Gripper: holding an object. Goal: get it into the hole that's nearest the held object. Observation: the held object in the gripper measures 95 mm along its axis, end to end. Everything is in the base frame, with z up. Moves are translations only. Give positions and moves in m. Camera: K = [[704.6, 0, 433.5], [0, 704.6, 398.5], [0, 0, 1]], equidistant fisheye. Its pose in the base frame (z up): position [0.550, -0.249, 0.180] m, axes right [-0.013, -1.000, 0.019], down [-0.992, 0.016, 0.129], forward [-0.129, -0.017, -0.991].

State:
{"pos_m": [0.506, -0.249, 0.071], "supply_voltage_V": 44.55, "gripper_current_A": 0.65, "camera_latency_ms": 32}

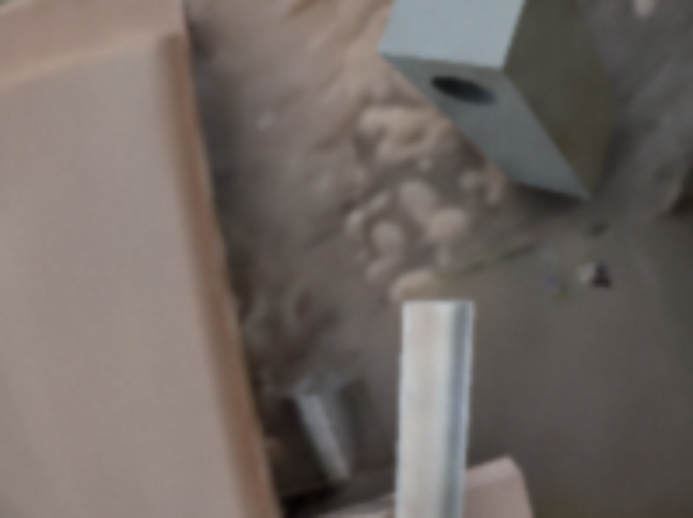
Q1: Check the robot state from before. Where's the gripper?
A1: [0.506, -0.249, 0.071]
